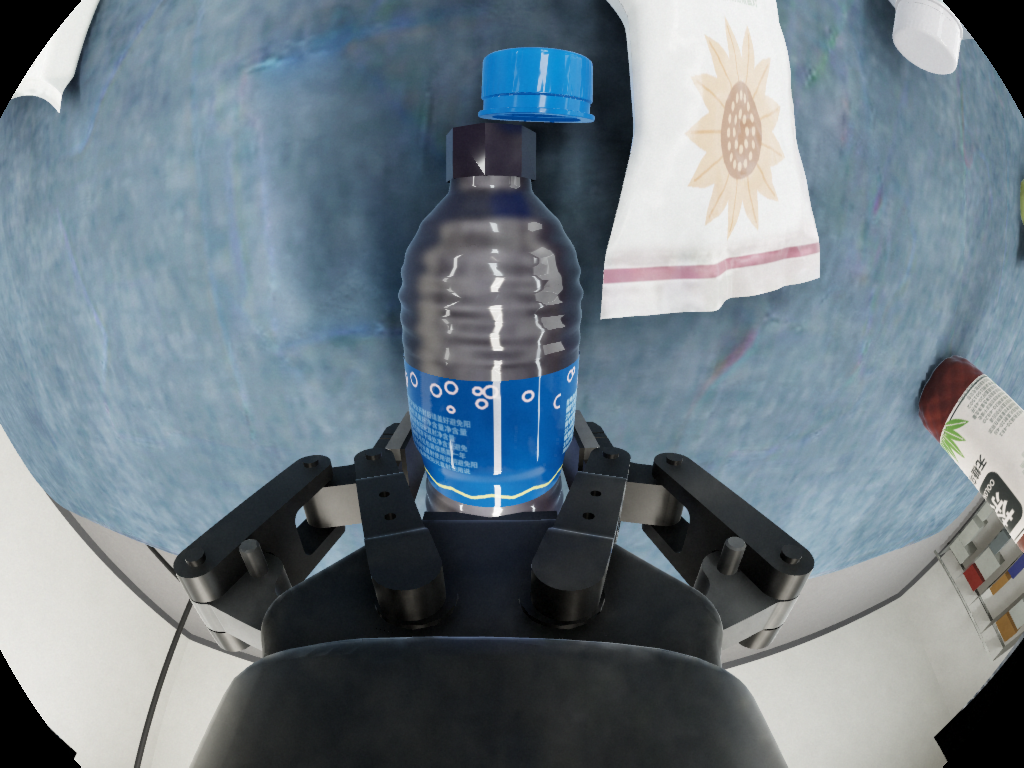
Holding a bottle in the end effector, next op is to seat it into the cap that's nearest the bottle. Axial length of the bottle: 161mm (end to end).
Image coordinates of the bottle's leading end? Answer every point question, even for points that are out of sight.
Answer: (490, 133)
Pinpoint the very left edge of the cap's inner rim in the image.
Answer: (491, 117)
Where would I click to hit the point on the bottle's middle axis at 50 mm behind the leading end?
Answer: (490, 296)
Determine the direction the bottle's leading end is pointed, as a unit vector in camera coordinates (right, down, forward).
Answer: [0.00, -0.92, -0.39]
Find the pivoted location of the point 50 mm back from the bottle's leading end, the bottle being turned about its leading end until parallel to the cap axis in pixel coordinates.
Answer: (490, 288)
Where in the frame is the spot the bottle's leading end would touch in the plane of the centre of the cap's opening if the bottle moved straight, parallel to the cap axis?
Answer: (490, 117)
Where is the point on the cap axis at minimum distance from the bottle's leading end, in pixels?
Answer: (536, 133)
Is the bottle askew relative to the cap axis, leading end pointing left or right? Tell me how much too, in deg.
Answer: left, 1°
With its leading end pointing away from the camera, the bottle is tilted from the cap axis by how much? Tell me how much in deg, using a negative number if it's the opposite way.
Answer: 11
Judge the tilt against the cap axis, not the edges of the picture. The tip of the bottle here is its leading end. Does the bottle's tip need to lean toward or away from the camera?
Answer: It needs to lean toward the camera.
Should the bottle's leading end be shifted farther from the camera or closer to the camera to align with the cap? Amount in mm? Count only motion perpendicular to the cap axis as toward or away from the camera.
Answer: Can't tell exactly from this view: probably between 11.0 mm closer and 2.0 mm farther. I'd look again from closer, or from another side.
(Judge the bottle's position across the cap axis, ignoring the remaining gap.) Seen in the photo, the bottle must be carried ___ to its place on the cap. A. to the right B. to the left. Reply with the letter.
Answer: A
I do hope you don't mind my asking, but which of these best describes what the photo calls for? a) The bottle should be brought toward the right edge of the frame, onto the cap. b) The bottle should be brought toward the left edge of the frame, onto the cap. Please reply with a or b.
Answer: a
